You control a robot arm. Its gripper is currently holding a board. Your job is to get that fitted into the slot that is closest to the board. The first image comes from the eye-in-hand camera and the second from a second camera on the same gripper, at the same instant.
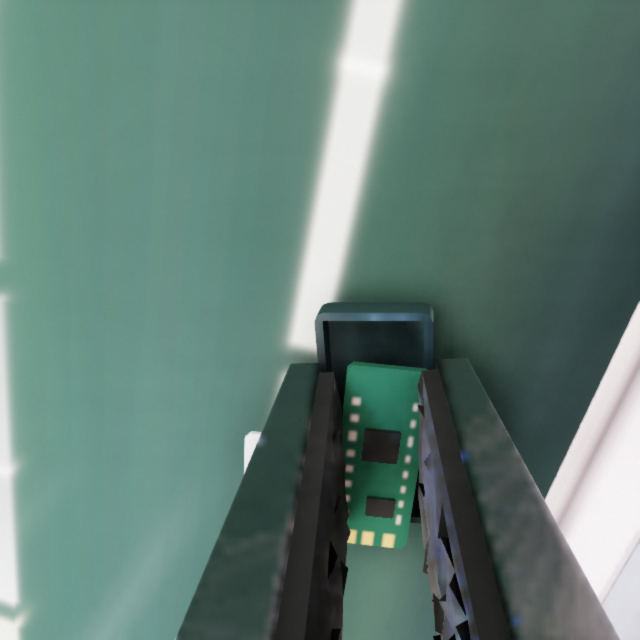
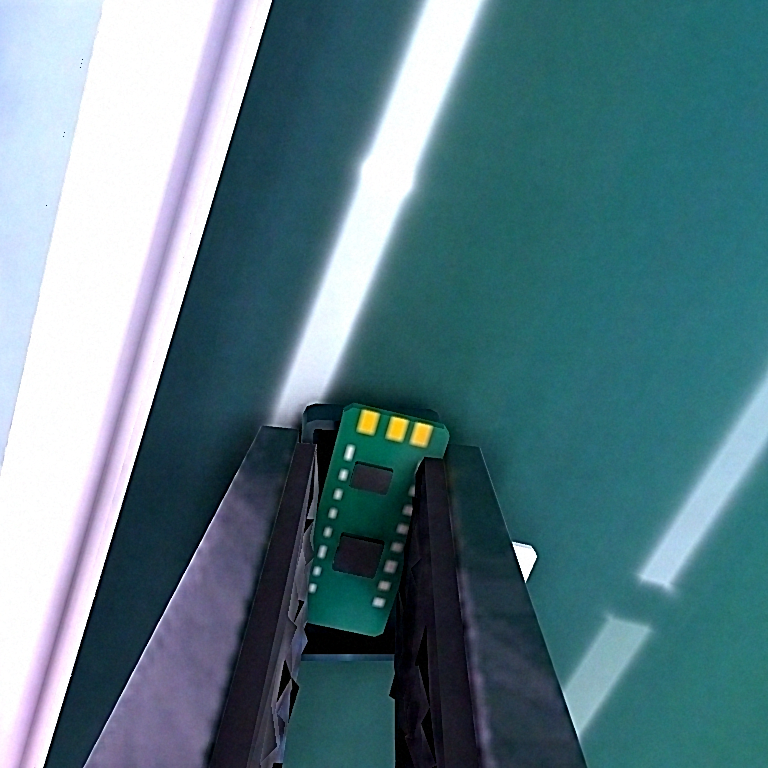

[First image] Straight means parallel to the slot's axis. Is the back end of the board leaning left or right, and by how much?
Right, 7°
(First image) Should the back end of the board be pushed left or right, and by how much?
Left, 7°
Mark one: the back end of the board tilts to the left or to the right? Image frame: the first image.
right
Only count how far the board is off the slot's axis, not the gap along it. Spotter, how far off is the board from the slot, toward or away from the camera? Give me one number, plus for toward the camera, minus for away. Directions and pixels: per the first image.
-4.4 mm
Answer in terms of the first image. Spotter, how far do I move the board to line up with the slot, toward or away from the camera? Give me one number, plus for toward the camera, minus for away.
+4.4 mm
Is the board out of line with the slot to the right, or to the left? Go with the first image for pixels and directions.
right
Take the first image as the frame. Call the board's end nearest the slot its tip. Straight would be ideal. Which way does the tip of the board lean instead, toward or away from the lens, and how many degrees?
Away from the lens, 3°
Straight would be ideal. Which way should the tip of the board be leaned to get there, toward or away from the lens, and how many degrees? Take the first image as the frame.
Toward the lens, 3°
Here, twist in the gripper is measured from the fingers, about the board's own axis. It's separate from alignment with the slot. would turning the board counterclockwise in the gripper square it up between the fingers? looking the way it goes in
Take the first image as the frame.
yes
